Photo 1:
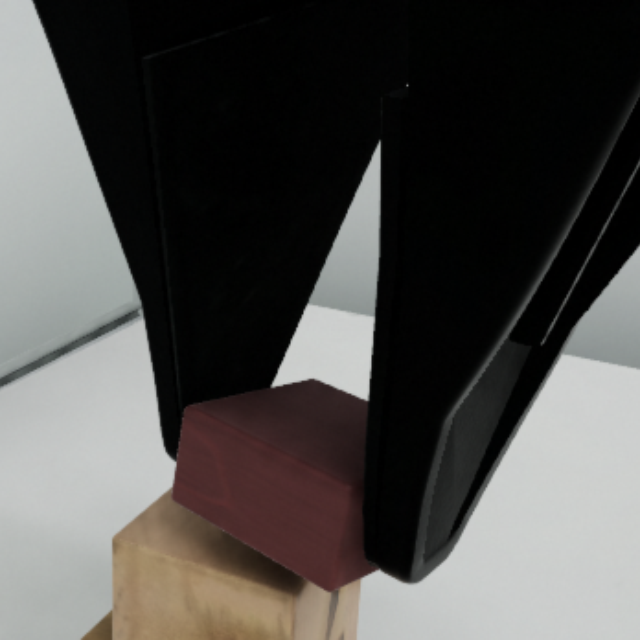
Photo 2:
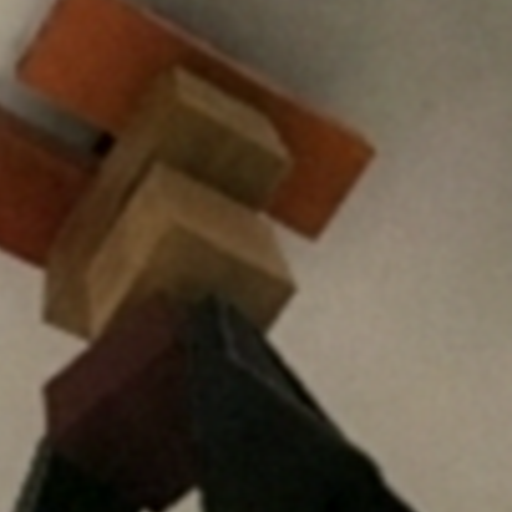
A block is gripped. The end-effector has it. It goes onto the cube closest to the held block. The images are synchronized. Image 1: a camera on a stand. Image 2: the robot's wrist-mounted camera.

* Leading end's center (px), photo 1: x=311, y=519
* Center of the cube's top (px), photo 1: x=244, y=516
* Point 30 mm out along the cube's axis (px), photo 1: x=249, y=329
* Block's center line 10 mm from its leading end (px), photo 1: x=323, y=454
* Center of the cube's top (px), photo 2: x=196, y=318
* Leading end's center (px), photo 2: x=152, y=375
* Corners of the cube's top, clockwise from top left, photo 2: x=170, y=221, x=302, y=288, x=219, y=408, x=88, y=347
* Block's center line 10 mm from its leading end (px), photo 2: x=160, y=415
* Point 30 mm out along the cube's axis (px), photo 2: x=222, y=421
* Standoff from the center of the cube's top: 4.4 mm
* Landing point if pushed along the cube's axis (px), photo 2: x=150, y=361
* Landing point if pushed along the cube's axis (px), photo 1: x=310, y=546
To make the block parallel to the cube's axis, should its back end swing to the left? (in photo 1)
Yes
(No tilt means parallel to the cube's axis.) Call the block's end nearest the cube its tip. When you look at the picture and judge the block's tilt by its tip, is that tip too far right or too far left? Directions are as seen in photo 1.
The tip is too far left.
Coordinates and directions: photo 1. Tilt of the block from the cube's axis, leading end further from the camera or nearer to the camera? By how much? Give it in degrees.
4.5° nearer
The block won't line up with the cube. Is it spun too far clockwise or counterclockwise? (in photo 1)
It's spun 16.3° too far clockwise.
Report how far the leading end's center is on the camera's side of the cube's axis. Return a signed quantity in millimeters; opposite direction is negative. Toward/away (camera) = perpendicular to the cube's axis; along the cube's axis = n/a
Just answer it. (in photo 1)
7.5
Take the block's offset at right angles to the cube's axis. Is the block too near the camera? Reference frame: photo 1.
Yes
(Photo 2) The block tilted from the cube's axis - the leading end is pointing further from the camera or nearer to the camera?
Nearer
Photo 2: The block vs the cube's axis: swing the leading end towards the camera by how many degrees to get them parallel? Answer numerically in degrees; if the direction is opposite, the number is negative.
-8.2
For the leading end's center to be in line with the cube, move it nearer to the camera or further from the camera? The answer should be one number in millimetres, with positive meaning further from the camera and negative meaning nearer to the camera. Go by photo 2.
-7.1
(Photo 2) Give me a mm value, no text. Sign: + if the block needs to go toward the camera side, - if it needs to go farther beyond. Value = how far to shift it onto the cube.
7.1
